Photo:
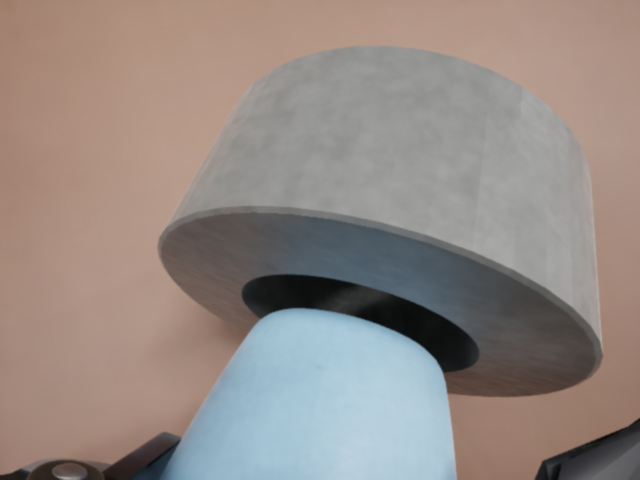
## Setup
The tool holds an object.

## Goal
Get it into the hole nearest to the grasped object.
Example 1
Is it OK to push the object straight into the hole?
No. Move the object 4.4 mm to the near side. Then slide it straight in.
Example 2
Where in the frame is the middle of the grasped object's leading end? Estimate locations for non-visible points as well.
(349, 340)
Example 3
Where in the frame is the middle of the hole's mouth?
(352, 331)
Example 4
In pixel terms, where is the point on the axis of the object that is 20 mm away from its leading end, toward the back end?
(331, 411)
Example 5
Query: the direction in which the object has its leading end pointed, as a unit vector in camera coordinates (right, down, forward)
[0.28, -0.83, 0.48]
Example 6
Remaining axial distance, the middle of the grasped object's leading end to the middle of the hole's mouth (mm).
1.5 mm
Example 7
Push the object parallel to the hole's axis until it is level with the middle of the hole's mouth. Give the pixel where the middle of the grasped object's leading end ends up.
(350, 335)
